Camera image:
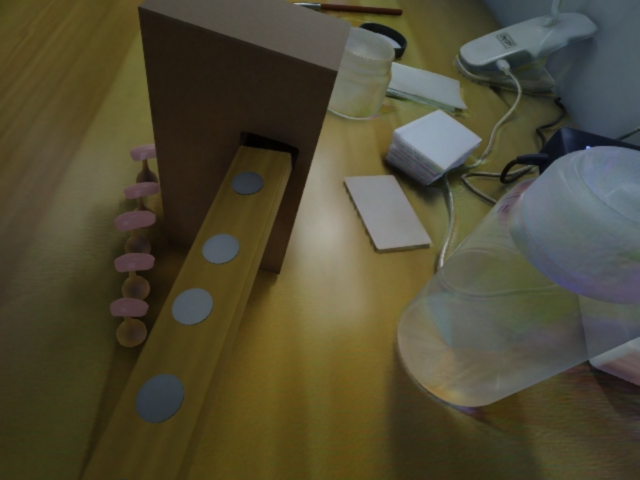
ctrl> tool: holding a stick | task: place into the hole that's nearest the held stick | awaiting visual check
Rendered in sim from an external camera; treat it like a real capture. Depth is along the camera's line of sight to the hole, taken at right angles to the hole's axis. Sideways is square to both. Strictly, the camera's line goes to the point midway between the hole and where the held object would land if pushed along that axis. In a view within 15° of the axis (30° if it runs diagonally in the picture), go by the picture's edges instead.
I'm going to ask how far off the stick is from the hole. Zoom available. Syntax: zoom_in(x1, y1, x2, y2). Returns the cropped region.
zoom_in(150, 120, 380, 350)
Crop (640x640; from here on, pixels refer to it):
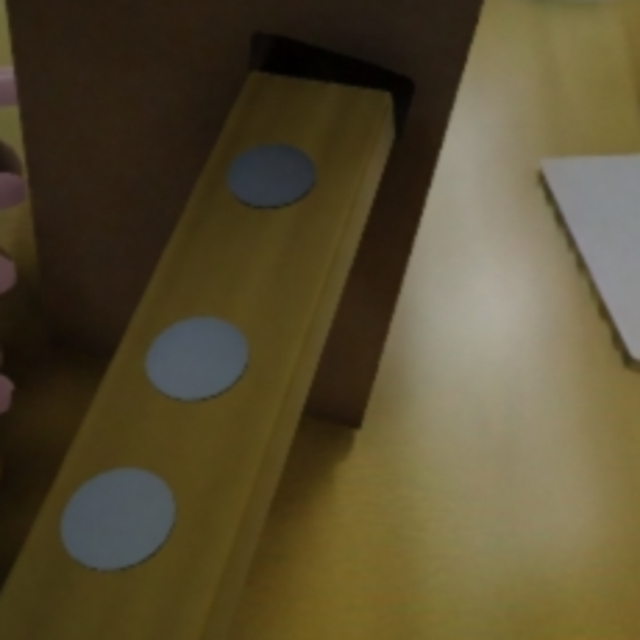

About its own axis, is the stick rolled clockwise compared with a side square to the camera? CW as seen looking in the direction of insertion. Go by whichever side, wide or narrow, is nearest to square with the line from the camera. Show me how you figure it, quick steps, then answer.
Across its leading end, its midline runs from [253, 92] to [395, 113]
Square to the camera, that would run from [254, 72] to [391, 132]
So it's rolled about 21° counterclockwise
Final answer: No

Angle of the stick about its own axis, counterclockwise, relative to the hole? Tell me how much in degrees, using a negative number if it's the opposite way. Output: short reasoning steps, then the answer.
Across its leading end, its midline runs from [253, 92] to [395, 113]
Matched to the hole, that would run from [252, 81] to [394, 124]
So it's rolled about 12° counterclockwise
Final answer: 12

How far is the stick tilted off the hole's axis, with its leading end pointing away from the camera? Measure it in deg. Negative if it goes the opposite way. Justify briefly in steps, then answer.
Leading end at [323, 103]
50 mm back along its center line: [182, 451]
If it were straight, that would be at [185, 432]
The difference has a component of 19.5 px farther from the camera
At about 5.37 px/mm, that's 19.5 / 5.37 = 3.6 mm
Its rear end leans asin(3.6 / 50) = 4° that way, so its leading end points closer to the camera
Final answer: -4

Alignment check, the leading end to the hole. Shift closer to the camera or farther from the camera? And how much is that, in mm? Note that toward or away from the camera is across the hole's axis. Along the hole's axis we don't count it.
Farther, 1.7 mm

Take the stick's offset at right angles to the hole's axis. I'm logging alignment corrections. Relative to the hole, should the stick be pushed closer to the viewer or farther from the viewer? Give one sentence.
It should be pushed farther from the viewer.
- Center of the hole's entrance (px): [329, 87]
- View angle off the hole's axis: 40 deg
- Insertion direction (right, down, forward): [0.17, -0.75, 0.64]
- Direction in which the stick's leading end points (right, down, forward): [0.19, -0.79, 0.58]
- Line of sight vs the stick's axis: 45 deg

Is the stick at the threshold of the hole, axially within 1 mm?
No
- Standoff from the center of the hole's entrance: 5.2 mm
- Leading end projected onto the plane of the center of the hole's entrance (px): [334, 77]
